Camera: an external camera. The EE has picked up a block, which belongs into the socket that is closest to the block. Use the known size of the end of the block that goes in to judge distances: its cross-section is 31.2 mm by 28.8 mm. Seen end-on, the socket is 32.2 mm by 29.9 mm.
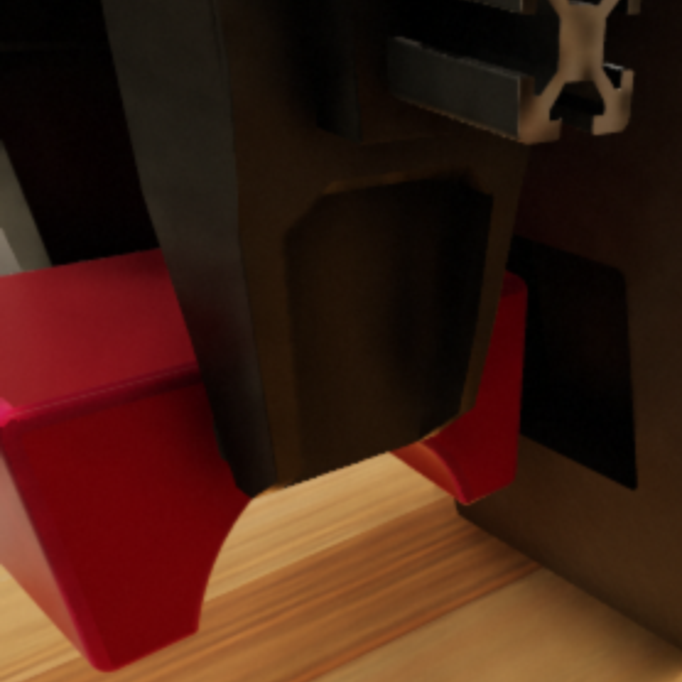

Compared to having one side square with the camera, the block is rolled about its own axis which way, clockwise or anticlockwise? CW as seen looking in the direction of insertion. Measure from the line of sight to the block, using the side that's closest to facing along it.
clockwise

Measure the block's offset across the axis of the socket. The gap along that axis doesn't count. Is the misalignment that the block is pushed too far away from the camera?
Yes

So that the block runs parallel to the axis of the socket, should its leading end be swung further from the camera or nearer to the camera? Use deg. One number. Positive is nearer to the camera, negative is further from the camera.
7

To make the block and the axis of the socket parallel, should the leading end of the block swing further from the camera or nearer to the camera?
nearer

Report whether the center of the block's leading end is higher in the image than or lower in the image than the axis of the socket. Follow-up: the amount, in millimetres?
higher, 7 mm

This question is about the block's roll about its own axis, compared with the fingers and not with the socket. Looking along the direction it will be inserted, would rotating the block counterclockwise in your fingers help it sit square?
Yes

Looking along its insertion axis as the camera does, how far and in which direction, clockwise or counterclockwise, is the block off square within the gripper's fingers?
It's 2° clockwise off square in the fingers.

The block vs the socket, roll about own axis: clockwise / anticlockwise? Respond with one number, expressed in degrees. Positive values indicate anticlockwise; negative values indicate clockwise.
-6

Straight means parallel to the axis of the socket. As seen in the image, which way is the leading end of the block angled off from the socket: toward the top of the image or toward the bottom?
bottom

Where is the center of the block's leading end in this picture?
(456, 349)

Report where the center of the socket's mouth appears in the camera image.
(551, 359)

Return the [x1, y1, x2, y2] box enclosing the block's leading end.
[388, 205, 533, 484]

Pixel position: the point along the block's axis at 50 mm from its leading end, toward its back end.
(95, 464)

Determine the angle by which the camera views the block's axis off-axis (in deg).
54 degrees

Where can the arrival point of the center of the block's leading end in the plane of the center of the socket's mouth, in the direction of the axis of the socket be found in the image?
(483, 335)

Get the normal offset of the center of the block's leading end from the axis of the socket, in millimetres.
15 mm
